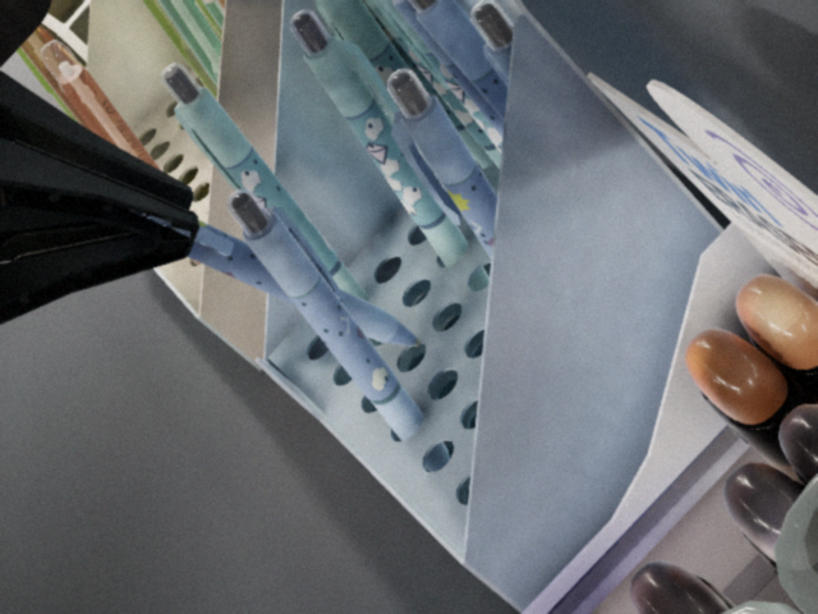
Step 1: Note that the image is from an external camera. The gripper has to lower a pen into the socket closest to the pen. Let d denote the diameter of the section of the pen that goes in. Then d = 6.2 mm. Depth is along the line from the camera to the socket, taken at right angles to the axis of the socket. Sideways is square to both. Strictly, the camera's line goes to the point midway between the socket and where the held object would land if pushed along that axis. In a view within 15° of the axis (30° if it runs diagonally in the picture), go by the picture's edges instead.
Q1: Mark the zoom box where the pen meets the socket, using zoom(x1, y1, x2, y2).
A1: zoom(320, 270, 460, 410)
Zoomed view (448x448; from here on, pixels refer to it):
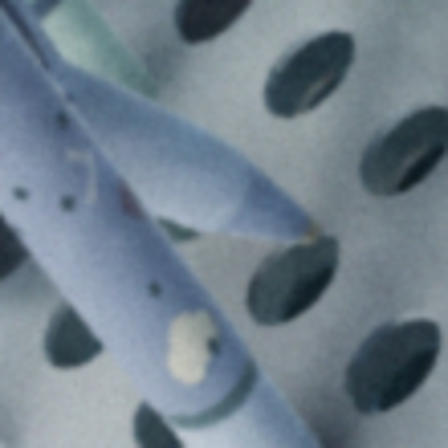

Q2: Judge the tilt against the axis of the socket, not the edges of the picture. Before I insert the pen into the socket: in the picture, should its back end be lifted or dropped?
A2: Lifted

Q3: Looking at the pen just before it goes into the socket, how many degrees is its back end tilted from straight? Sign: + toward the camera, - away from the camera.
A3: +6.8°

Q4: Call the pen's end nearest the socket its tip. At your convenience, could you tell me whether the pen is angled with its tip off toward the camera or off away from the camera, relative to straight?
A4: Away
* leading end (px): (312, 232)
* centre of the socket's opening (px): (293, 277)
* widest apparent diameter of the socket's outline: 117 px
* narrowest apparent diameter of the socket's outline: 66 px
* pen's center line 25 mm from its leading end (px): (132, 149)
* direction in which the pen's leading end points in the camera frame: [0.70, 0.34, 0.63]
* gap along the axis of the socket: 0.8 mm
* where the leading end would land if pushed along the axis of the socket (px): (317, 237)
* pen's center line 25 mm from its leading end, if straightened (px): (154, 90)
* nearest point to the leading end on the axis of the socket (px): (288, 272)
